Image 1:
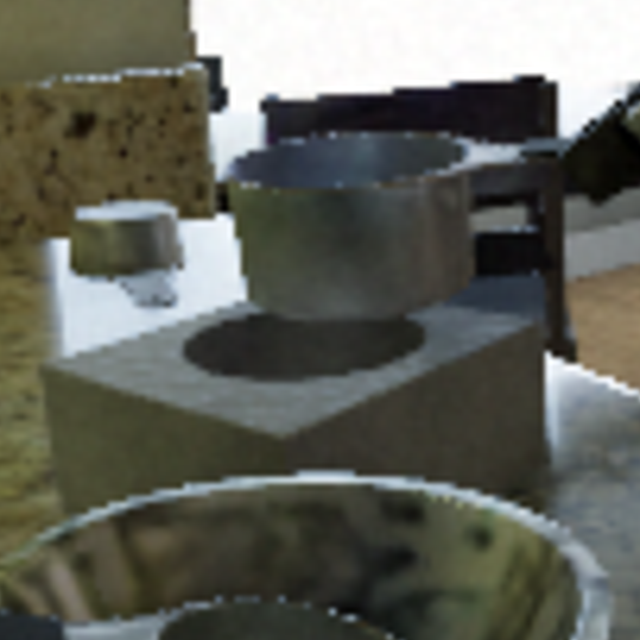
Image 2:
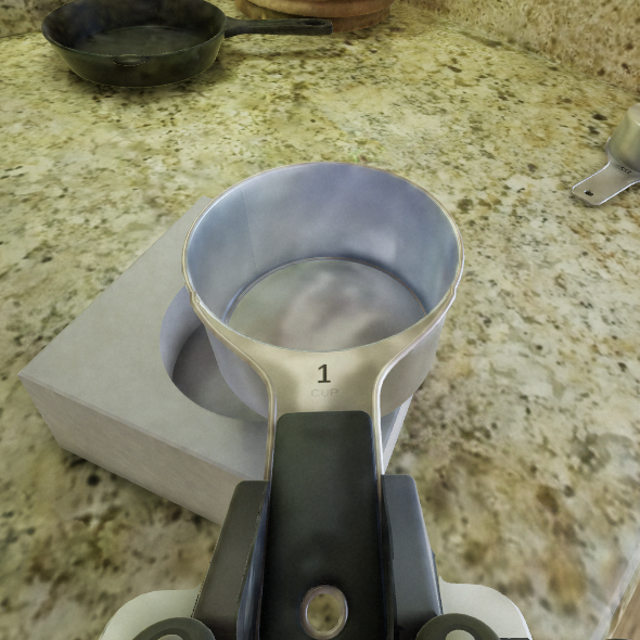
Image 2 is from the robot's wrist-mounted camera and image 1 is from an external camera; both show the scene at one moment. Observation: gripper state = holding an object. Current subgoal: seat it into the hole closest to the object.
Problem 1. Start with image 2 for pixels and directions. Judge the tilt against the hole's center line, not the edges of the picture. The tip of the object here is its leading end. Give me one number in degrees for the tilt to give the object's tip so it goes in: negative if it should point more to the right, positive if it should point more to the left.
+3.2°
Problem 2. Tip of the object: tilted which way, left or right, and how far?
3.2° to the right
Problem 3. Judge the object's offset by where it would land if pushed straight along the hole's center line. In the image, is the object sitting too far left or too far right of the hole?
Right
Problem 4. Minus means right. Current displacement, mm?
-22.0 mm
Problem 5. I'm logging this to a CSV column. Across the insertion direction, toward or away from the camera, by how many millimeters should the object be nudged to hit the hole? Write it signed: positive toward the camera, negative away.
-14.9
